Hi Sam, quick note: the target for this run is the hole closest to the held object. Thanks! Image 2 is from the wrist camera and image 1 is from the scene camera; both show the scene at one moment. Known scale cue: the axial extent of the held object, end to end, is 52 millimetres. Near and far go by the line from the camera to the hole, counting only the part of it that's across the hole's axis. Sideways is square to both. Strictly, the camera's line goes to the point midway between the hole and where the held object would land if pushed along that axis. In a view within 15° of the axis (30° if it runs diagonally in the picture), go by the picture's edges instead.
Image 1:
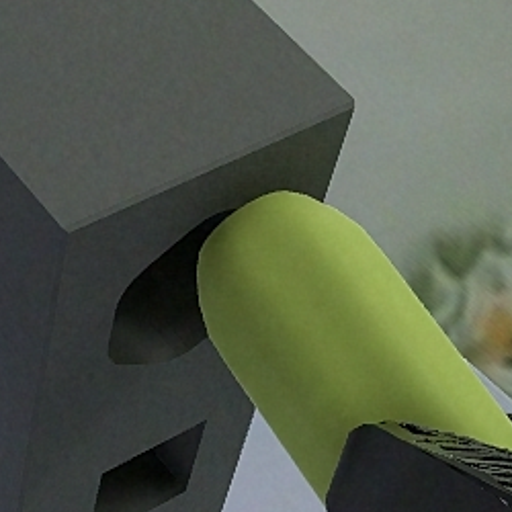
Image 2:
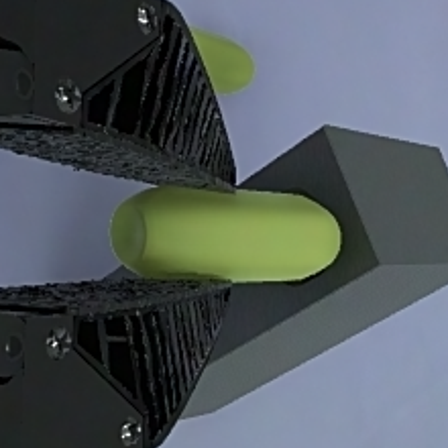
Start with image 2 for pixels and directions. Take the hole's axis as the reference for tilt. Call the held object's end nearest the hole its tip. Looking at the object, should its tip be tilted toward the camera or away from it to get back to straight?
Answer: away
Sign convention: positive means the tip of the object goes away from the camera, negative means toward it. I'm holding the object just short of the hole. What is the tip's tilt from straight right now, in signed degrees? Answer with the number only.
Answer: -7
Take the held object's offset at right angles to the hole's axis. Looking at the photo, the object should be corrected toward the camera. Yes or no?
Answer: No
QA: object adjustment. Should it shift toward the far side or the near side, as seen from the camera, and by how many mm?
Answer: Far side, 9.9 mm
